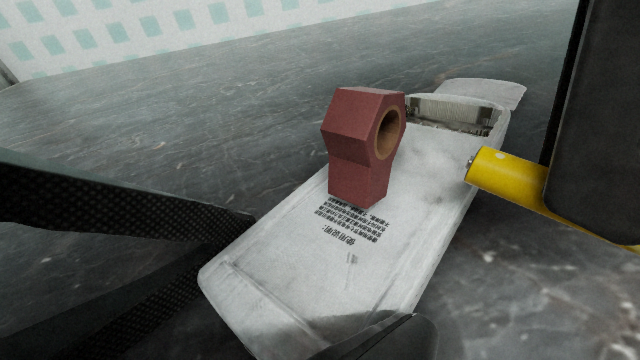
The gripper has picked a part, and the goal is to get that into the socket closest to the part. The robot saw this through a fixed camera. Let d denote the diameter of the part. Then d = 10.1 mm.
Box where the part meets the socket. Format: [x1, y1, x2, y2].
[330, 20, 610, 300]
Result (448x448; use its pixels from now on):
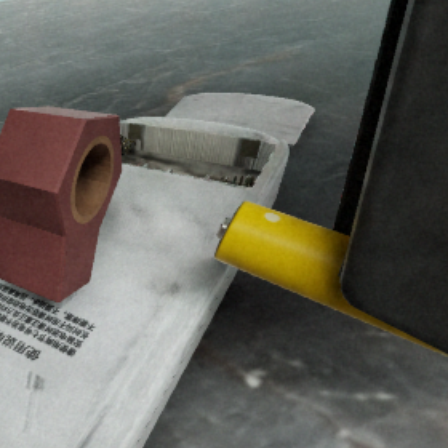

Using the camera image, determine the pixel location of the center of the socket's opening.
(93, 180)

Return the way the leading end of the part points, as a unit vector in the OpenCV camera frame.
[-0.77, -0.43, 0.48]

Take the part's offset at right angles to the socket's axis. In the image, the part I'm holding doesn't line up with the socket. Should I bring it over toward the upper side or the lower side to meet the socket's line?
upper

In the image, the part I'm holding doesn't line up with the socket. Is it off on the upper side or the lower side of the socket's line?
lower

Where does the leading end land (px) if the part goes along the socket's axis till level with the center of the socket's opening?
(98, 196)

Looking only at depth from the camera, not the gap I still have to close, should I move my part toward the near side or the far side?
Toward the near side.

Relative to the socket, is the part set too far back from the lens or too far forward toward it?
Too far back from the lens, 4.0 mm.

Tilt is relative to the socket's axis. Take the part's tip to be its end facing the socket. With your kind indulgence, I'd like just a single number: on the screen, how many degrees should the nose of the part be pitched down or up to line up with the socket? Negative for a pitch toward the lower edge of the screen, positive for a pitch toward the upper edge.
-8°

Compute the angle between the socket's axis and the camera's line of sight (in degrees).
66°

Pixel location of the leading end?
(221, 226)

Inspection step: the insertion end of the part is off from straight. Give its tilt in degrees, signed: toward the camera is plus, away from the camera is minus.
4°

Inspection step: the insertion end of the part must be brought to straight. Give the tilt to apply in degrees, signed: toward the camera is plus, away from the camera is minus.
-4°
